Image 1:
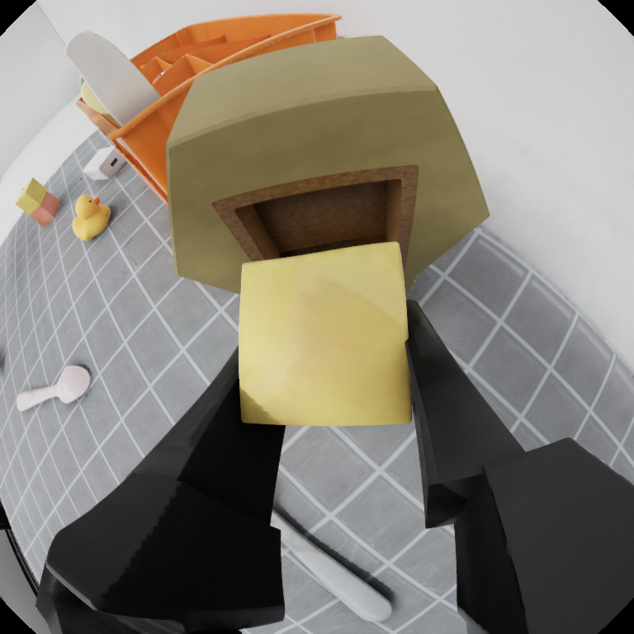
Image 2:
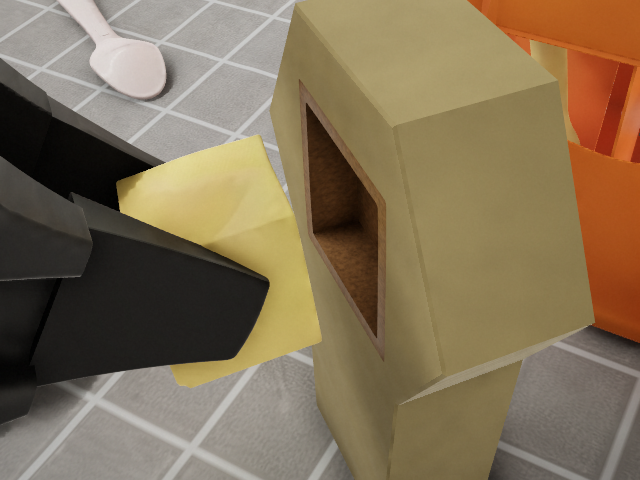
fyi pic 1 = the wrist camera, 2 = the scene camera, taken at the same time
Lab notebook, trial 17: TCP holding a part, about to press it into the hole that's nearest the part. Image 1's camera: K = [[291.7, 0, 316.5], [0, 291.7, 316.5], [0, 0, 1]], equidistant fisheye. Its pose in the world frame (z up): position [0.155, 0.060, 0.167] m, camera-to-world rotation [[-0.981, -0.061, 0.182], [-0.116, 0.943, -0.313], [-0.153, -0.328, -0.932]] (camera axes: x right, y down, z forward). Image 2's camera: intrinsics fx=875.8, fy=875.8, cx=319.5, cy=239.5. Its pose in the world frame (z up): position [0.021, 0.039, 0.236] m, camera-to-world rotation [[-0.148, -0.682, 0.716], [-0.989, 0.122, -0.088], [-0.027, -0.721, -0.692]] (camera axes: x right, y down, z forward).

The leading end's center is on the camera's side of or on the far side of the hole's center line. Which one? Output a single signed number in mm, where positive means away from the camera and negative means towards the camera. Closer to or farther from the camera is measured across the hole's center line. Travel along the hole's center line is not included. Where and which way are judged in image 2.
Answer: 0
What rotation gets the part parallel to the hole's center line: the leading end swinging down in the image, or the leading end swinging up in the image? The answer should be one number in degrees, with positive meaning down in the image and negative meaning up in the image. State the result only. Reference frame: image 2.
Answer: 1
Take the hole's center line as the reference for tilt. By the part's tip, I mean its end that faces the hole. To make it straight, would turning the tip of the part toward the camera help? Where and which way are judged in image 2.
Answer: No
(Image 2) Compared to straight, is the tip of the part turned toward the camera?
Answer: Yes
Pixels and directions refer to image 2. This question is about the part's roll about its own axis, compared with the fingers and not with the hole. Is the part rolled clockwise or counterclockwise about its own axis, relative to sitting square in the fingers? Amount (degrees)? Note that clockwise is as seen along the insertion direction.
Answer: 0°
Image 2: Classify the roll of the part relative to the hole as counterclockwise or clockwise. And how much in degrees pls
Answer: 7° counterclockwise
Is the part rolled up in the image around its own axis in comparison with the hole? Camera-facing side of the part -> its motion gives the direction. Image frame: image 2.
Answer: Yes
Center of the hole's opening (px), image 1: (330, 239)
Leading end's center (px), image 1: (335, 276)
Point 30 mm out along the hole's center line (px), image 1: (348, 345)
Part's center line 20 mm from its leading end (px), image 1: (338, 354)
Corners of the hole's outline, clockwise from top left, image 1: (232, 209), (405, 174), (394, 263), (281, 284)
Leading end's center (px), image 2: (294, 234)
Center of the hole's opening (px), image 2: (341, 220)
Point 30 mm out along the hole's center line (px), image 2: (216, 258)
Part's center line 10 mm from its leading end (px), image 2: (251, 247)
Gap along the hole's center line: 11 mm
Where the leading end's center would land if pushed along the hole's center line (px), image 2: (340, 220)
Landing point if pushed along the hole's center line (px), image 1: (328, 240)
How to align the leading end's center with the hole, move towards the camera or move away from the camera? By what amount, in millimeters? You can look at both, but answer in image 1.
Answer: 0 mm
